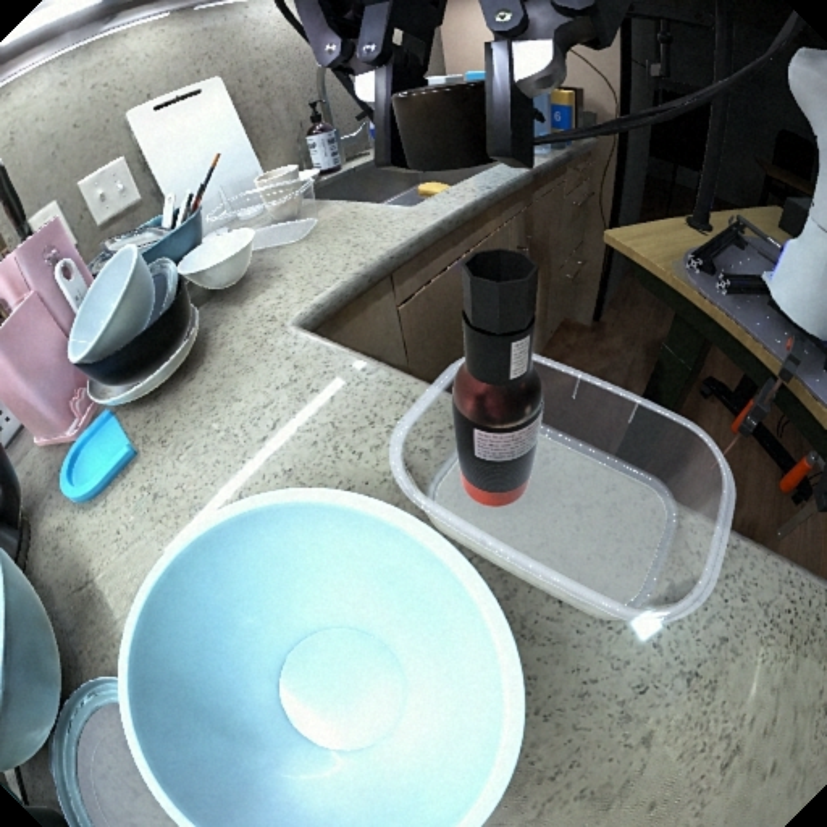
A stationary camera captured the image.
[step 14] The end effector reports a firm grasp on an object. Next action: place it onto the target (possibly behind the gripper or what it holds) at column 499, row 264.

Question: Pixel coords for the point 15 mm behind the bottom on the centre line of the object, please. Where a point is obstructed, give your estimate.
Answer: (451, 115)
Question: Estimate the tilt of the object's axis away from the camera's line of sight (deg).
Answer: 78
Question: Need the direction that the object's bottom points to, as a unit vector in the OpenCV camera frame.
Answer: [0.22, 0.63, 0.75]
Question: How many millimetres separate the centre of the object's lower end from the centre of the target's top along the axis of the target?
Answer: 40.9 mm
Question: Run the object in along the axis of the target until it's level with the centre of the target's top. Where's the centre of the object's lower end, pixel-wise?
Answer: (467, 262)
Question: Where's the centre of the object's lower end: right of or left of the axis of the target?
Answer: Left
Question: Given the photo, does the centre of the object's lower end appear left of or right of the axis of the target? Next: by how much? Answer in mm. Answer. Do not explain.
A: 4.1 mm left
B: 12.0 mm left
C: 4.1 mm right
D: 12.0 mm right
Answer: B
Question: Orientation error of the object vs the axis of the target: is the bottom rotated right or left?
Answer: Right
